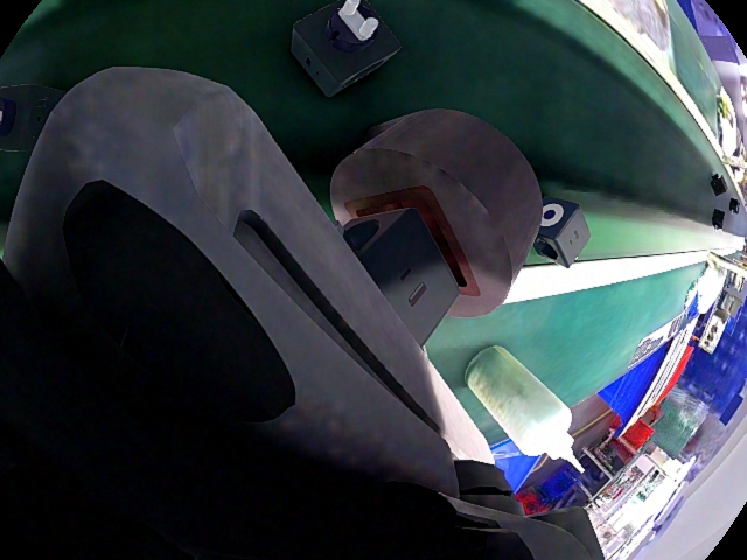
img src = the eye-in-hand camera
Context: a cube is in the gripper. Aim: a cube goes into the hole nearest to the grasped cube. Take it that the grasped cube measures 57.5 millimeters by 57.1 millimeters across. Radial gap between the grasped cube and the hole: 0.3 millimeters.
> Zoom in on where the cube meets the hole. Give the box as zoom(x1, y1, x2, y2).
zoom(300, 120, 520, 340)
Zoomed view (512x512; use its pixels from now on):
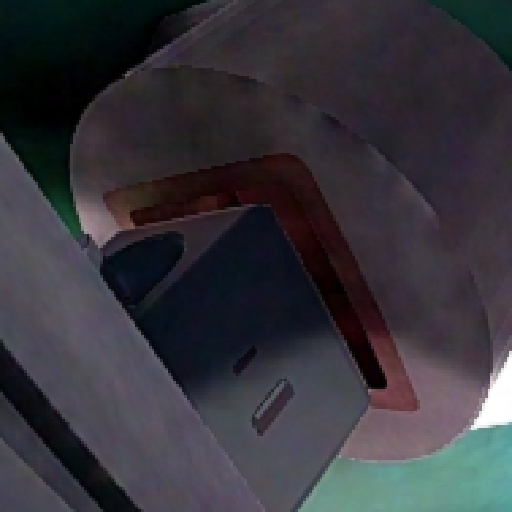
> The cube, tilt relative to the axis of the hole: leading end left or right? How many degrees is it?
right, 1 deg
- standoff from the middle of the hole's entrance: 2 mm
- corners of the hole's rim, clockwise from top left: [125, 211], [290, 182], [393, 391], [229, 371]
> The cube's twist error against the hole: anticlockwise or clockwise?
The twist error is anticlockwise.
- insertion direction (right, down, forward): [0.61, -0.69, 0.40]
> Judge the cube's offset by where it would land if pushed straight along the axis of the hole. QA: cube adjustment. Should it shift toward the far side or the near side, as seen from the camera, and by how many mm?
Near side, 2 mm
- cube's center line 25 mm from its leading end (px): [184, 375]
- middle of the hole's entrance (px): [254, 295]
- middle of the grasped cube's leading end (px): [246, 306]
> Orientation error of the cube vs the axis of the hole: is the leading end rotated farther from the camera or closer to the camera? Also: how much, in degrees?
farther, 1 deg
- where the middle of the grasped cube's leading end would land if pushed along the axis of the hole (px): [251, 300]
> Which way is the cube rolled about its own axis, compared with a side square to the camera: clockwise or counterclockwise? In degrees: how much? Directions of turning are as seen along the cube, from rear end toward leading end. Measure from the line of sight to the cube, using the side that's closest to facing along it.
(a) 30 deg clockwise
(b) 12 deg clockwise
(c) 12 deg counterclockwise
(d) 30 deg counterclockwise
a
